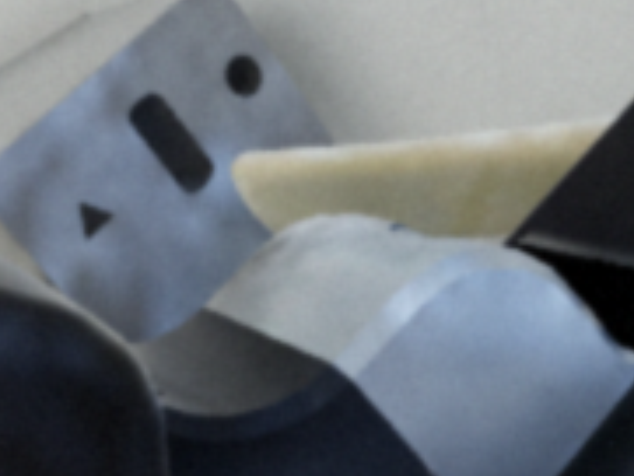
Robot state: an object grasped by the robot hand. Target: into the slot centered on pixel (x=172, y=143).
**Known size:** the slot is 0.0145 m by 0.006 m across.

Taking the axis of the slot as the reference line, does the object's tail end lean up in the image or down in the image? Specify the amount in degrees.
Down, 1°
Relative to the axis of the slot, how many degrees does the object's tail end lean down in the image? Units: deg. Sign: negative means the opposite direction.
1
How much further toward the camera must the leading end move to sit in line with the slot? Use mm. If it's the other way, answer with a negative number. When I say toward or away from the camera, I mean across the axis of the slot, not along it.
-5
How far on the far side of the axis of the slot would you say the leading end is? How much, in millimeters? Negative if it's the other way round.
-5
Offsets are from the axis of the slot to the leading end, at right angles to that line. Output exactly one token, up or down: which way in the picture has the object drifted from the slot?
down
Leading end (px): (254, 200)
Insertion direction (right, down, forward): [-0.67, 0.08, 0.74]
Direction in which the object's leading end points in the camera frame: [-0.66, 0.05, 0.75]
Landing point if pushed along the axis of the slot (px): (143, 210)
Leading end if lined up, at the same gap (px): (284, 124)
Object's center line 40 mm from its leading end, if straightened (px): (509, 177)
